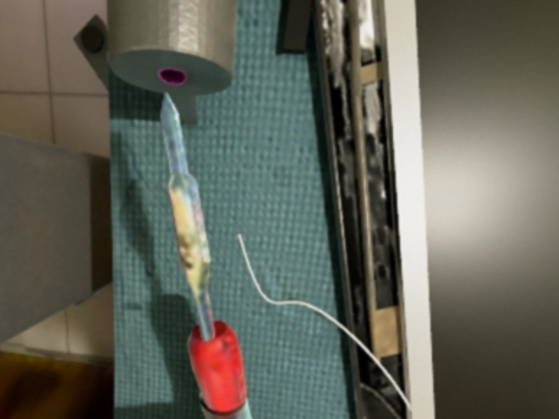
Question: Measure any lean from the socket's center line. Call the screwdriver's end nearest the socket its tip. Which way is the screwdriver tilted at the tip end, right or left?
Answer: Left
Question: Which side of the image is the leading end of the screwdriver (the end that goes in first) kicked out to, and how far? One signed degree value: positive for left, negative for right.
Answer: 16°
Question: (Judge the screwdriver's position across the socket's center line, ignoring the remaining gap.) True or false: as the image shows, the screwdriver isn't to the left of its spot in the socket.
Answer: False
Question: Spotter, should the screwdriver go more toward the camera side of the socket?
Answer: No
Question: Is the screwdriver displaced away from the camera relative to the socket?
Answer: No
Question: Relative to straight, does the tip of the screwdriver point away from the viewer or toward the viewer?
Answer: toward
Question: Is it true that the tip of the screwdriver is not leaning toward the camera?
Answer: No
